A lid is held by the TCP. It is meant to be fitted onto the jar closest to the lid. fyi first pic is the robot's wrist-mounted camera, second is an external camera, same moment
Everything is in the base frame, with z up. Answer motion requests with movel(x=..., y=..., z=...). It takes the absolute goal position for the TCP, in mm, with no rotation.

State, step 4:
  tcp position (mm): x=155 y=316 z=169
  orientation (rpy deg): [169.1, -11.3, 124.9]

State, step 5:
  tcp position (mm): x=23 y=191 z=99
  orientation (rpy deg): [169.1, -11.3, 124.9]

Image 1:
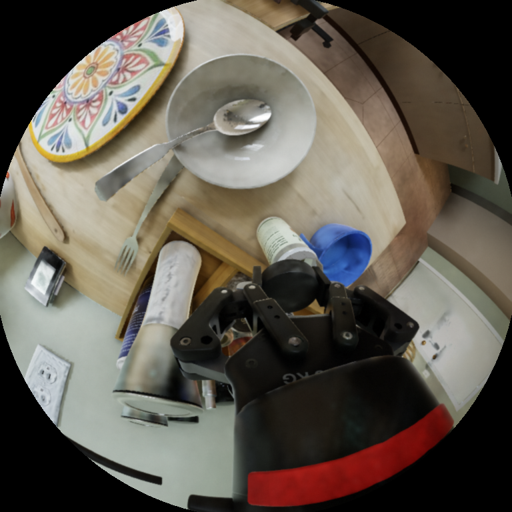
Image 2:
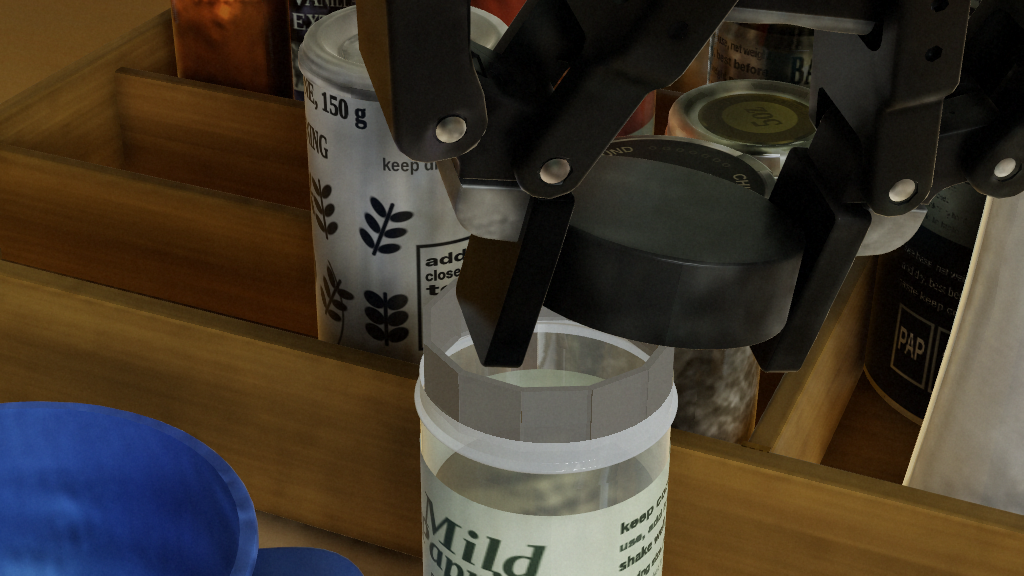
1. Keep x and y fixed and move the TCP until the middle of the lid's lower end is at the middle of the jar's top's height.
movel(x=23, y=191, z=94)
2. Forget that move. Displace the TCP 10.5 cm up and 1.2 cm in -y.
movel(x=23, y=179, z=204)
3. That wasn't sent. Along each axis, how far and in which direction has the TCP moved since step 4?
x=-132 y=-125 z=-70
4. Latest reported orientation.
[169.1, -11.3, 124.9]
